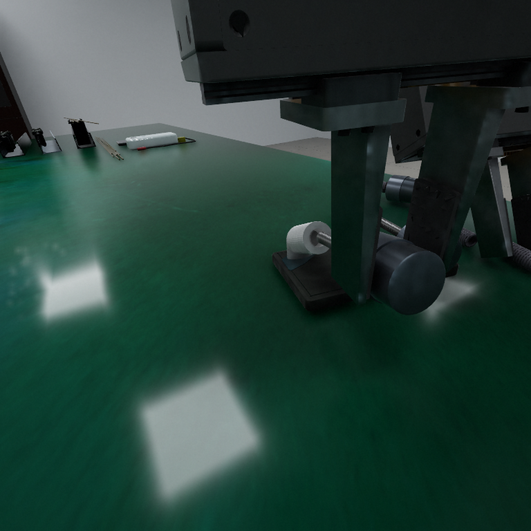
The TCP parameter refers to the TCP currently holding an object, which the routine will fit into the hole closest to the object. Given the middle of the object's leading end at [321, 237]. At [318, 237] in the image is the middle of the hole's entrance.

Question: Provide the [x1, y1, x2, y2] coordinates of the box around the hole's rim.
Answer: [309, 228, 326, 247]
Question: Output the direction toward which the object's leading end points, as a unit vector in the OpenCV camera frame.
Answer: [-0.28, -0.30, 0.91]
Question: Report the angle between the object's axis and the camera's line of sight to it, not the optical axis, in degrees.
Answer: 29.2
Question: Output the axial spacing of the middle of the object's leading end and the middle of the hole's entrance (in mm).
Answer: 6.1
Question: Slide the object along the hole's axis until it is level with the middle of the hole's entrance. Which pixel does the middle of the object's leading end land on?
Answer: [318, 237]
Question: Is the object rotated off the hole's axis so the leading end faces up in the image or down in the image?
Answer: up
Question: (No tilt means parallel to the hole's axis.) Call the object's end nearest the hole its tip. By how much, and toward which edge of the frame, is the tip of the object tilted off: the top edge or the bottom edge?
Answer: 14.8° toward the top edge
